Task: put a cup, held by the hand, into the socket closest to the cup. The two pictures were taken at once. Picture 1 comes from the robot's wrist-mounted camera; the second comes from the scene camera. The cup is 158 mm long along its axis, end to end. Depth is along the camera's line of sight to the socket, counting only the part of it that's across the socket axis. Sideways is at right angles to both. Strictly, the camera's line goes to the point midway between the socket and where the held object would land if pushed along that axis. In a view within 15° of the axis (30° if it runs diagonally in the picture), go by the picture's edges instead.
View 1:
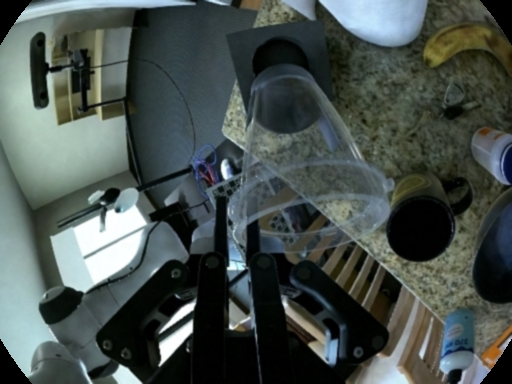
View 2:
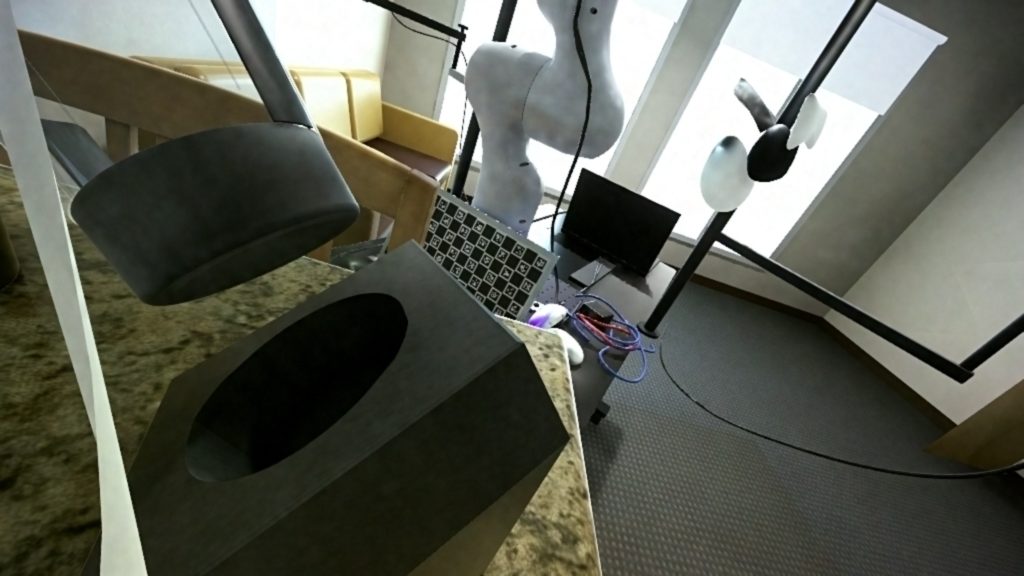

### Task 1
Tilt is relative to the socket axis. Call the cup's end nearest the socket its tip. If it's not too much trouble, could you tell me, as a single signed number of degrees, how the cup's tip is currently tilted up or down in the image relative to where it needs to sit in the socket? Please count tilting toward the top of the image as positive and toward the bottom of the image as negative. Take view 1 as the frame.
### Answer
+23°
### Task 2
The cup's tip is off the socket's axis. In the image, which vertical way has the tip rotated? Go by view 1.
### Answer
Up
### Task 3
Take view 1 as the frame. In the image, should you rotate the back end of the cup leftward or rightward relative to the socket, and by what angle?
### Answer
Leftward, 2°
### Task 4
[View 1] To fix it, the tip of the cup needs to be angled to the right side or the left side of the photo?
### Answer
It needs to be angled to the right side.
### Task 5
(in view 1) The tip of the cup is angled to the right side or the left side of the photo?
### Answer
It is angled to the left side.
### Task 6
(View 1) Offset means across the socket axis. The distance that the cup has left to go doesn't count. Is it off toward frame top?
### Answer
No
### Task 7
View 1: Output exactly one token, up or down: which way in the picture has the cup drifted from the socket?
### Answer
down
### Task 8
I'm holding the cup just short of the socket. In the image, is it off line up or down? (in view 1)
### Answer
down
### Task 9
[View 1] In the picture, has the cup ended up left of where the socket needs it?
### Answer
Yes
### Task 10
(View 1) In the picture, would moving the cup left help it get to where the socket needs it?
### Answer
No
